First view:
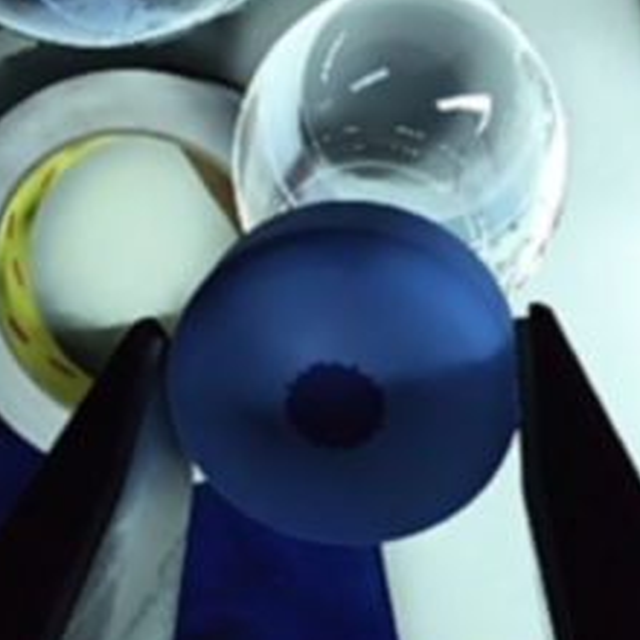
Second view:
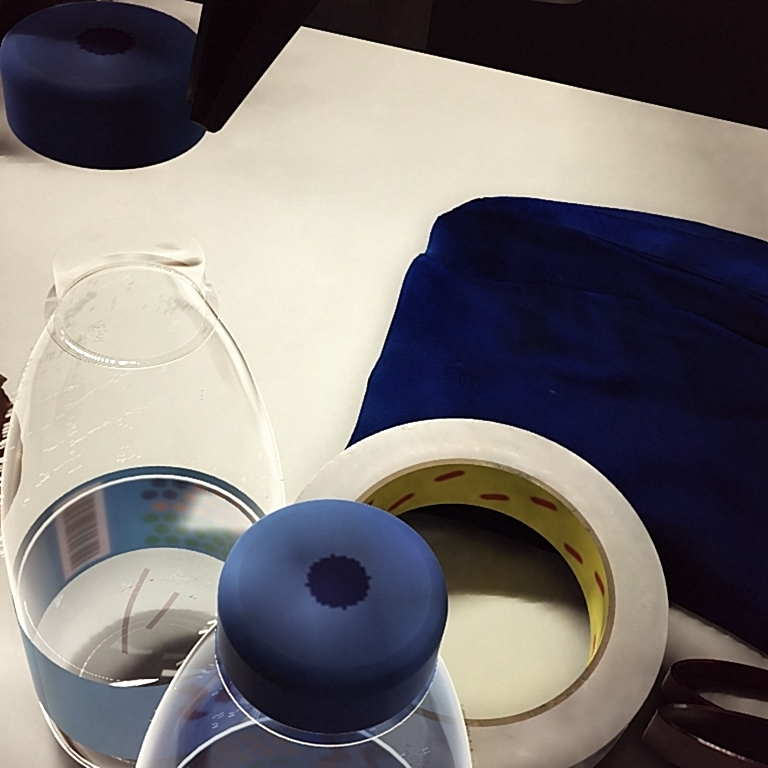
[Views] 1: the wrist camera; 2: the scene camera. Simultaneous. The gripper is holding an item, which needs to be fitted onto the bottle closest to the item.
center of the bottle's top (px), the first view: [377, 244]
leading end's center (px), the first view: [354, 351]
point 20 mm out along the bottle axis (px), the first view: [364, 293]
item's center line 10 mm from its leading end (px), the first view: [341, 395]
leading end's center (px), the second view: [110, 115]
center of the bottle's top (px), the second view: [132, 305]
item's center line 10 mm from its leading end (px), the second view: [107, 58]
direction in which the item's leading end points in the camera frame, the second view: [-0.13, 0.70, 0.70]
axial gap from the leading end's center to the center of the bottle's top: 41.0 mm
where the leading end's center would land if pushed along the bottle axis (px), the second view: [124, 308]
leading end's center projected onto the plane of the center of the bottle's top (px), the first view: [383, 233]

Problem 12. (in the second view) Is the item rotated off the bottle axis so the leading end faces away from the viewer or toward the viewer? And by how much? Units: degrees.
away, 1°

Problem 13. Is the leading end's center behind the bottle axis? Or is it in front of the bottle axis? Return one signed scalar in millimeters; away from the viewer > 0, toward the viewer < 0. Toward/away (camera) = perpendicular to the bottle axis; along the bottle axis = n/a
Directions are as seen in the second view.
-0.9

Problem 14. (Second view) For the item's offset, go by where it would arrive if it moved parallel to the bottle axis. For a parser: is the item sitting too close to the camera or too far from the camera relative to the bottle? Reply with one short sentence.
It is too close to the camera.
